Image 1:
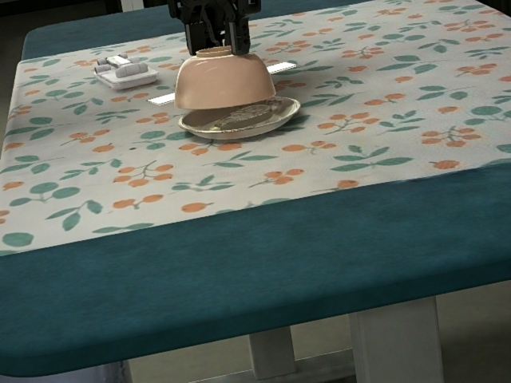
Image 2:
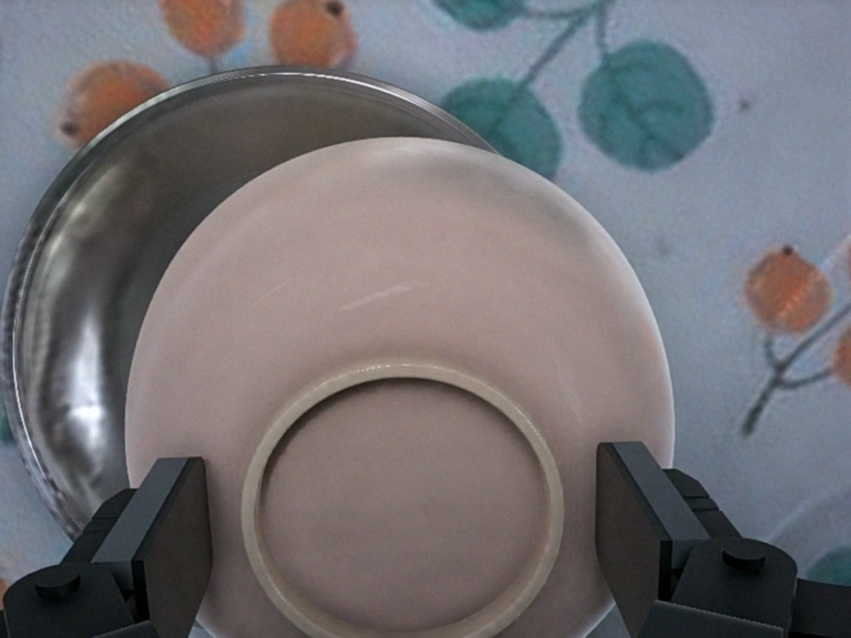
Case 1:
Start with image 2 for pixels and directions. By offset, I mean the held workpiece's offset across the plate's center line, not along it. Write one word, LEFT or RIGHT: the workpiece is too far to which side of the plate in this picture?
RIGHT
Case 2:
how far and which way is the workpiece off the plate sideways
27.3 mm right
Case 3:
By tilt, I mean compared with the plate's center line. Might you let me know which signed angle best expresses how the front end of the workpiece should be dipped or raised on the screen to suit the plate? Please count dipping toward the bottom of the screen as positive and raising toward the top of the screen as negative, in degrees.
+5°
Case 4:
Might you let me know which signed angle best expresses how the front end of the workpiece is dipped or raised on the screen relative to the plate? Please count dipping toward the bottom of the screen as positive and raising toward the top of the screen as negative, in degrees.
-5°
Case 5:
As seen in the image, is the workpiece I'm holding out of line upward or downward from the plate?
downward
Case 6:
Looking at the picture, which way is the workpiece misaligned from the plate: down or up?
Down
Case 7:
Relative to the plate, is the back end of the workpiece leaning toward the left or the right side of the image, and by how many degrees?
Toward the right side, 3 degrees
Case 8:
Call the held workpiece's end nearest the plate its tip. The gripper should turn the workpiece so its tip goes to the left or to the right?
So the tip goes to the right.
